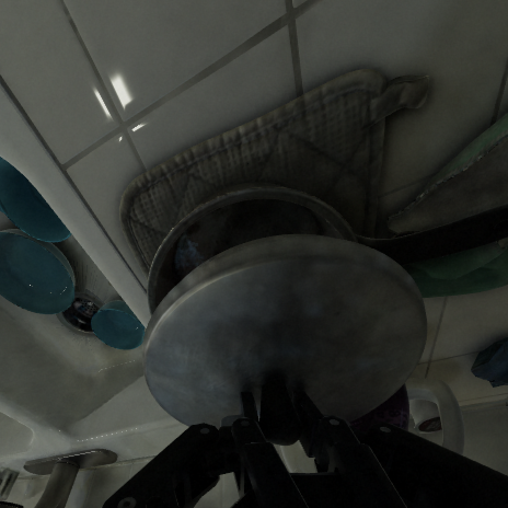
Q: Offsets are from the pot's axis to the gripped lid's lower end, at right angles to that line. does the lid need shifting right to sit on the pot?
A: no

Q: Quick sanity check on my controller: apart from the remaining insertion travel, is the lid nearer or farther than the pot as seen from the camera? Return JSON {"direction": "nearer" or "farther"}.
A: {"direction": "nearer"}
